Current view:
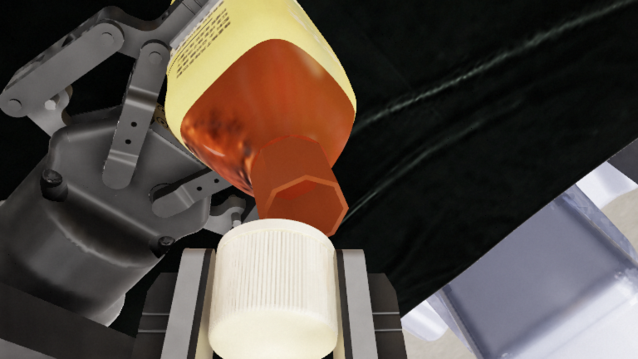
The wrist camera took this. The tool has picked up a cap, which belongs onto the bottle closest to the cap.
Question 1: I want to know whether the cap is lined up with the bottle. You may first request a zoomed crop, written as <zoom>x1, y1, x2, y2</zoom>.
<zoom>90, 99, 350, 359</zoom>
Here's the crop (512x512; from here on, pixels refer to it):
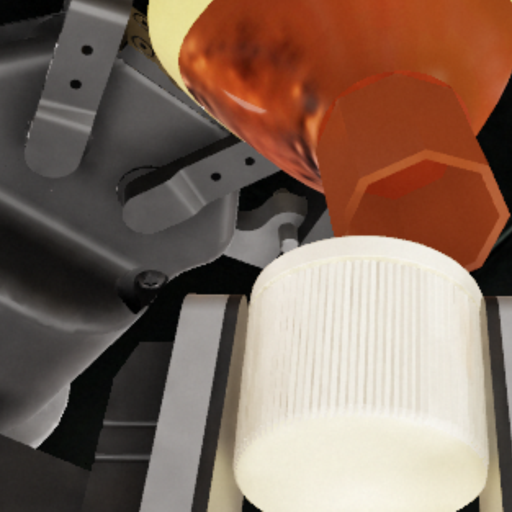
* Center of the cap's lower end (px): (369, 304)
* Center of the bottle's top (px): (424, 225)
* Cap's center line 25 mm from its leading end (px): (363, 481)
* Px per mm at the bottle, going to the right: 7.3
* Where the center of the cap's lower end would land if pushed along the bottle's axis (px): (360, 270)
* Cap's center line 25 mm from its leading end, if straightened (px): (407, 450)
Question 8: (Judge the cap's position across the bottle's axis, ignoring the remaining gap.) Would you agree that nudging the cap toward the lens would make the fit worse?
No
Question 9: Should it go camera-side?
Yes.
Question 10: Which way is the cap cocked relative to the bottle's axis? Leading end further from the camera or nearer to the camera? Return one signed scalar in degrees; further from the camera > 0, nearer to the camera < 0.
-9.4
